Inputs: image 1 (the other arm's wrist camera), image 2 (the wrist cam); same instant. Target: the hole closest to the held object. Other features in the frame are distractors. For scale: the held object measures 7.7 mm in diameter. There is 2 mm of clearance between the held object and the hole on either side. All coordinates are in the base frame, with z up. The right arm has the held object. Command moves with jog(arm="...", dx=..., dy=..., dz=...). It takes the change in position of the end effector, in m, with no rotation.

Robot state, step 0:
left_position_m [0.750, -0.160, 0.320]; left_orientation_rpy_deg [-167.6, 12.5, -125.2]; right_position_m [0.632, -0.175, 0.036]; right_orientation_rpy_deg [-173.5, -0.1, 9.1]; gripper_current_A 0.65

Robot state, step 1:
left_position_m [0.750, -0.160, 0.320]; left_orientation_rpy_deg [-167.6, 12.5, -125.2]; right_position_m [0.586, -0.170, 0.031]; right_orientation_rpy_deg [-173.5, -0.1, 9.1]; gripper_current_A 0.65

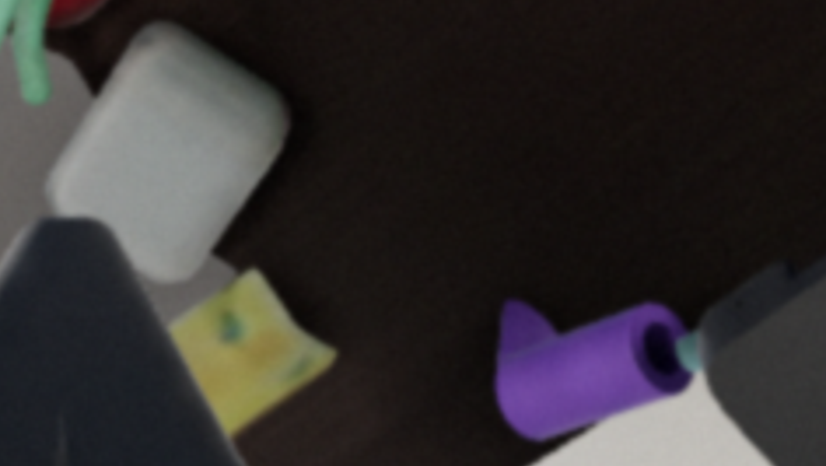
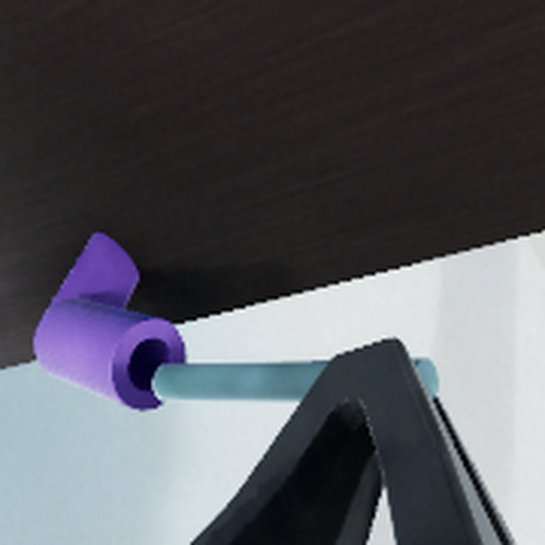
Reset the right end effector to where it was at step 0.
jog(arm="right", dx=0.046, dy=-0.005, dz=0.005)
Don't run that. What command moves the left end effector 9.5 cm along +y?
jog(arm="left", dx=0.000, dy=0.095, dz=0.000)
